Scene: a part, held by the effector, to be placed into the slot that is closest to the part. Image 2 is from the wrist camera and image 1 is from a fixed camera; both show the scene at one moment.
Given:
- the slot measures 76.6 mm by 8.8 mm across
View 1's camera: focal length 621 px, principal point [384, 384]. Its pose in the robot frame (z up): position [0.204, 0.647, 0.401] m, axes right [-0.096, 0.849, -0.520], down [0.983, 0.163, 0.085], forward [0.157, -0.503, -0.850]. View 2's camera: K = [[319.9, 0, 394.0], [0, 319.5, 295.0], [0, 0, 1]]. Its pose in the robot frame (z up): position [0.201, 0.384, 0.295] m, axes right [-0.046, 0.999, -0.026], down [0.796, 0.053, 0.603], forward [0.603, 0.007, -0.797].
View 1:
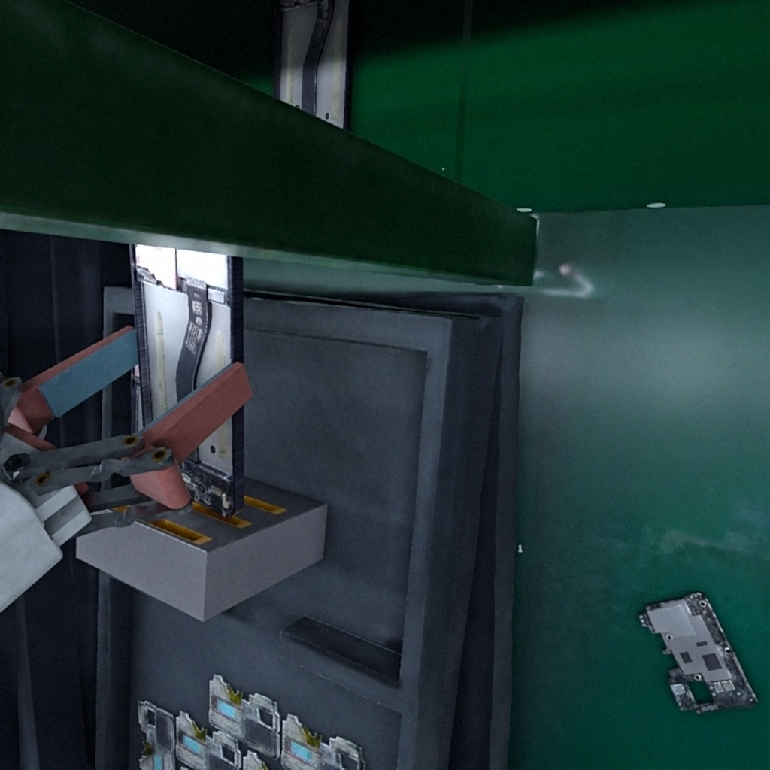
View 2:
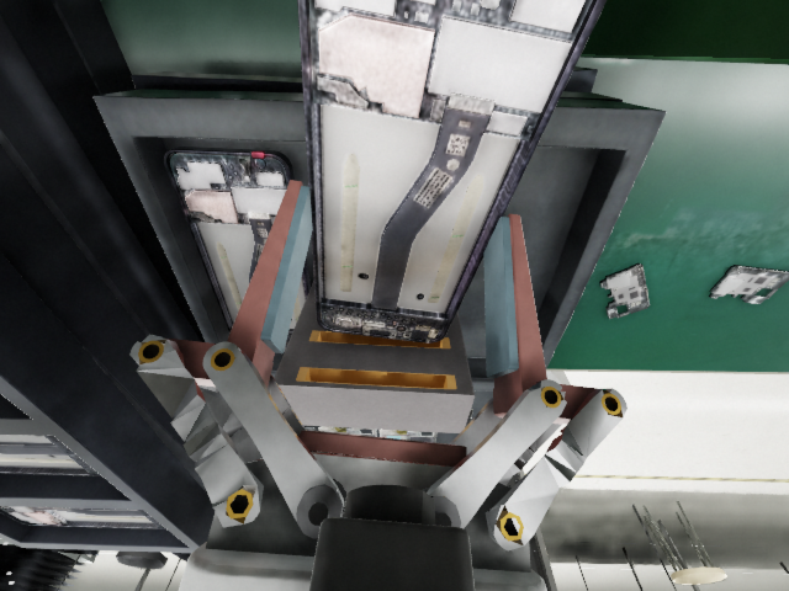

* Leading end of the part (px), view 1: [193, 496]
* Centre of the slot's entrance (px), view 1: [193, 505]
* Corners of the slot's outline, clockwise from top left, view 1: [144, 491], [156, 487], [246, 521], [234, 525]
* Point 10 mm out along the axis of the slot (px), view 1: [193, 489]
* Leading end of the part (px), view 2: [380, 333]
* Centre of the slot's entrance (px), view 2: [380, 339]
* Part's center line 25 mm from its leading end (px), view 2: [385, 307]
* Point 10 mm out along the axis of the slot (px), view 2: [380, 327]
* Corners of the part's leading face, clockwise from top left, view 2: [327, 321], [433, 334], [433, 344], [324, 331]
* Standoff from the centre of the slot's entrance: 6 mm
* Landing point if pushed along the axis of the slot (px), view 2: [380, 339]
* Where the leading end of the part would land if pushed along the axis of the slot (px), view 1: [193, 505]

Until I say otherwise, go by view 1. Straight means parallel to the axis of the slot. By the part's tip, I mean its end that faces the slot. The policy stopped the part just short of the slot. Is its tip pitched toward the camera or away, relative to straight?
Its tip is pitched away from the camera.

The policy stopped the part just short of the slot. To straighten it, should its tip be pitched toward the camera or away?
Its tip should be pitched toward the camera.

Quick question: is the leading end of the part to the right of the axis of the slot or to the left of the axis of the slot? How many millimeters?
0 mm

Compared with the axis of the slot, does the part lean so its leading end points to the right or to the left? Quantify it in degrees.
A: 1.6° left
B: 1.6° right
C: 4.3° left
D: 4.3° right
D

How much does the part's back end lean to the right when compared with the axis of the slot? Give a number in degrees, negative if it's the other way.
-4.3
